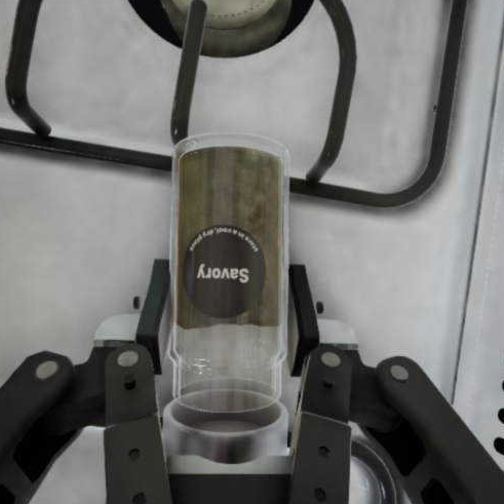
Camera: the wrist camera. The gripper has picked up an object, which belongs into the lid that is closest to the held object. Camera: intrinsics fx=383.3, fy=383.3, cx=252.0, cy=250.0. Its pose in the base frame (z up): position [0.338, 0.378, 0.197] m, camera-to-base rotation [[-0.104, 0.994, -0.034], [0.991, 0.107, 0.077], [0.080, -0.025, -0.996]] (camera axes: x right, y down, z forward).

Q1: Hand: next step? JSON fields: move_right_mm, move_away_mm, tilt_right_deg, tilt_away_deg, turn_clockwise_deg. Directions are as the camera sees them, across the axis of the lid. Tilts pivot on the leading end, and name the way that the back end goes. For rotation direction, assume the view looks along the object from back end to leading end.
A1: {"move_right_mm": -0.2, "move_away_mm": 0.1, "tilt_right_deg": 1, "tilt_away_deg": 0, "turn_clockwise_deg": 0}
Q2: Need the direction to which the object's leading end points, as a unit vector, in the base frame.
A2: [1.00, 0.09, 0.02]
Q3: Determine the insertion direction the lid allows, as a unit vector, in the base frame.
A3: [1.00, 0.07, 0.01]
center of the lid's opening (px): (226, 408)
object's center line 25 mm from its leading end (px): (228, 323)
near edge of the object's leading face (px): (226, 413)
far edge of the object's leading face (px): (228, 377)
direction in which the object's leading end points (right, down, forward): [-0.01, 1.00, -0.04]
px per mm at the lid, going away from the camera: 1.0
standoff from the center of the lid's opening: 6 mm
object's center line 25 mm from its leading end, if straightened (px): (229, 323)
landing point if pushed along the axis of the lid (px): (227, 408)
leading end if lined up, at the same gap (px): (227, 392)
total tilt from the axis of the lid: 1°
